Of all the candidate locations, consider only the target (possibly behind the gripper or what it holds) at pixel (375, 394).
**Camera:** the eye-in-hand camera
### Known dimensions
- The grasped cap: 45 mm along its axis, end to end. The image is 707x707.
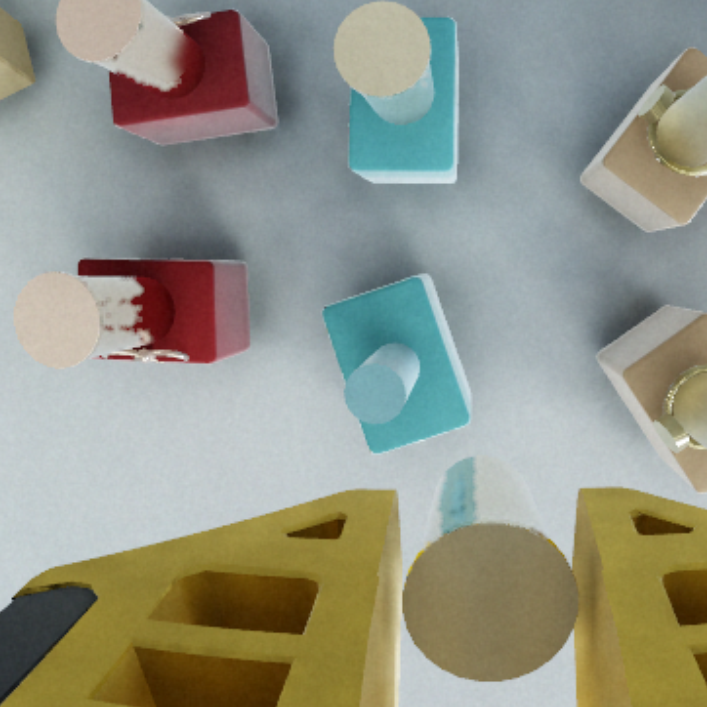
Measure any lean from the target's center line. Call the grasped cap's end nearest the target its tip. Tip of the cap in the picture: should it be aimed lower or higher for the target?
higher
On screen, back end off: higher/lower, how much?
Higher, 3°
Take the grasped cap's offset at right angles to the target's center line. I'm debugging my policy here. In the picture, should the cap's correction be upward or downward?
Upward
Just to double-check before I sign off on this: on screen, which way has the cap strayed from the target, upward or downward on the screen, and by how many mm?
Downward, 12 mm
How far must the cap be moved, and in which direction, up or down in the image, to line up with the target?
12 mm up
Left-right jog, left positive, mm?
16 mm
